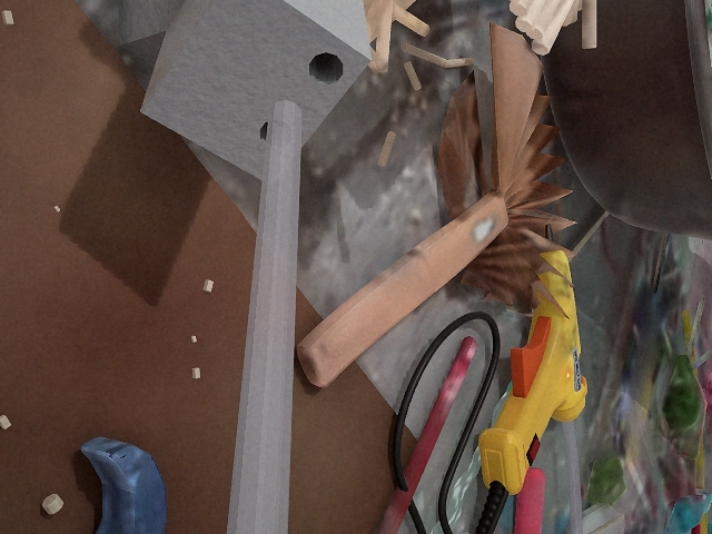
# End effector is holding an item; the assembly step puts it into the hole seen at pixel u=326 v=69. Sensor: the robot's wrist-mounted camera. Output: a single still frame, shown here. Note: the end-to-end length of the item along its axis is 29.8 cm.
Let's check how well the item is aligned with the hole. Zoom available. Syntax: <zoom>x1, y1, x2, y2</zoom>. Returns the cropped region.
<zoom>180, 0, 380, 200</zoom>
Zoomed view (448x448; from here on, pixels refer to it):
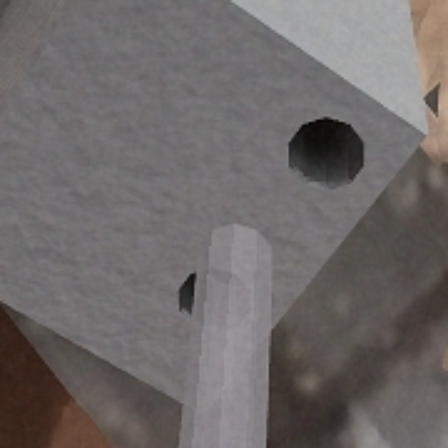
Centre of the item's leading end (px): (235, 255)
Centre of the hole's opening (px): (326, 154)
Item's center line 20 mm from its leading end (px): (228, 372)
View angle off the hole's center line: 26.0 degrees
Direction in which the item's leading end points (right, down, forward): [-0.04, -0.65, 0.76]
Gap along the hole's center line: 16 mm
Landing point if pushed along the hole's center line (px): (238, 179)
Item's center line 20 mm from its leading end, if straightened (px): (231, 371)
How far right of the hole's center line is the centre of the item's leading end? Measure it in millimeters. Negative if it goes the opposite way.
-9
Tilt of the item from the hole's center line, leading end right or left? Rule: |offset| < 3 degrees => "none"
none
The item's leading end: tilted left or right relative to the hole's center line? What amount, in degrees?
Right, 0.9 degrees
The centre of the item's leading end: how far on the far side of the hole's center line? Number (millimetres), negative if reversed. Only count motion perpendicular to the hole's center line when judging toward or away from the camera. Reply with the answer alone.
3
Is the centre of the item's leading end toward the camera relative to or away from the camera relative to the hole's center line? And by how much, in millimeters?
Away, 3 mm
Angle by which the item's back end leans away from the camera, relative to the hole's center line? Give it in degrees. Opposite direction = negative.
0.2
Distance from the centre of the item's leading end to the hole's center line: 9 mm
